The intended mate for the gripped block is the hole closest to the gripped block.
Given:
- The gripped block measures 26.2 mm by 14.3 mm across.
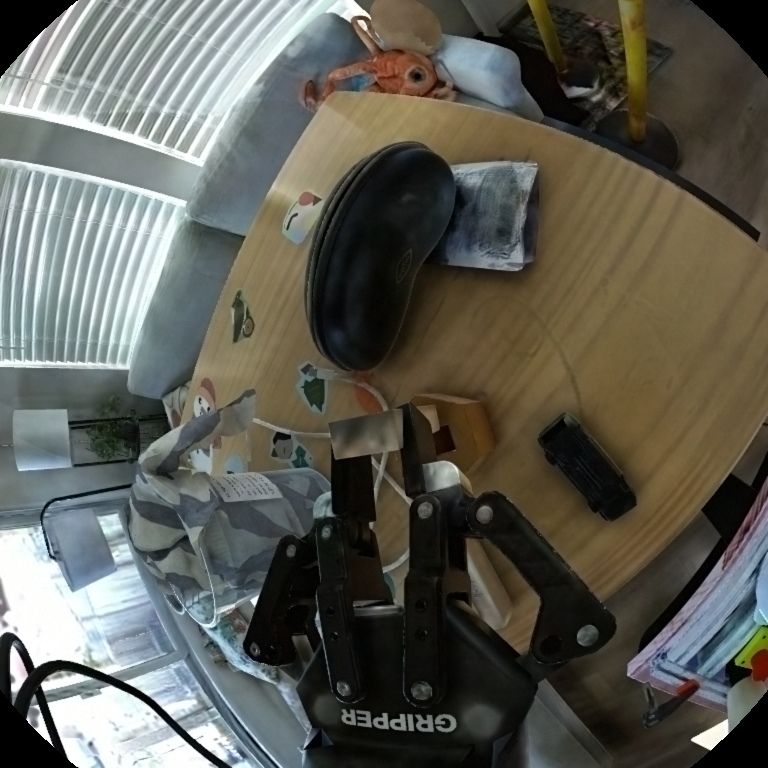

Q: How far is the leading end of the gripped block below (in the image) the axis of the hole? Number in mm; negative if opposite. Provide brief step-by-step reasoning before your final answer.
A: Leading end at [415, 421], hole at [430, 444]
Gap along the axis ≈ 6.5 mm
Pushed straight in, it lands at [421, 420]
Its miss has a component of 25.2 px up in the image
Scale that way ≈ 1.71 px/mm
Offset = 25.2 / 1.71 = 14.7 mm
Final answer: -14.7
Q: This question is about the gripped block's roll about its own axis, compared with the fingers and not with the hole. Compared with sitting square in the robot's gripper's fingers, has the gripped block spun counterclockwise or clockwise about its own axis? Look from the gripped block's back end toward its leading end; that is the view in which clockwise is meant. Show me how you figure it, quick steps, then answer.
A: Across its leading end, its midline runs from [413, 409] to [418, 433]
Square in the fingers, that would run from [411, 409] to [419, 433]
So it's rolled about 8° clockwise
Final answer: Clockwise
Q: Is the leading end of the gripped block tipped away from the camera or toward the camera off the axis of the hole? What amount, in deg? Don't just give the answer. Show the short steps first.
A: If it were straight, the gripped block would be seen about 29° from end-on
It's seen about 15° from end-on
Its back end leans 29 - 15 = 14° toward the camera, so its leading end points away from the camera
Final answer: 14 deg away
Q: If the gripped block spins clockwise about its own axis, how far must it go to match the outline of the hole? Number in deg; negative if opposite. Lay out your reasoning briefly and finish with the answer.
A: Across its leading end, its midline runs from [413, 409] to [418, 433]
Matched to the hole, that would run from [411, 409] to [420, 433]
So it's rolled about 8° clockwise
Final answer: -8
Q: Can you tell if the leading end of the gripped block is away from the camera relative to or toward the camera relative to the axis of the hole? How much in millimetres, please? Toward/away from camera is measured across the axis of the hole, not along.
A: 2.4 mm away
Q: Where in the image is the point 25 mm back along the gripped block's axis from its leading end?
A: [403, 425]
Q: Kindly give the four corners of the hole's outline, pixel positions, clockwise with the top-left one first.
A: [407, 437], [447, 423], [456, 450], [415, 463]
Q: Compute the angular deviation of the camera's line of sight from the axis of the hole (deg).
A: 28
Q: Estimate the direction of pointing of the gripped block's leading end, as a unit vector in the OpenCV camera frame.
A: [0.35, 0.04, 0.94]
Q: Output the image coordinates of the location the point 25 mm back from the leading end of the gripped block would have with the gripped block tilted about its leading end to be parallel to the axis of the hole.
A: [392, 425]
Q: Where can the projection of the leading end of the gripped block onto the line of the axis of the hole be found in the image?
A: [425, 445]
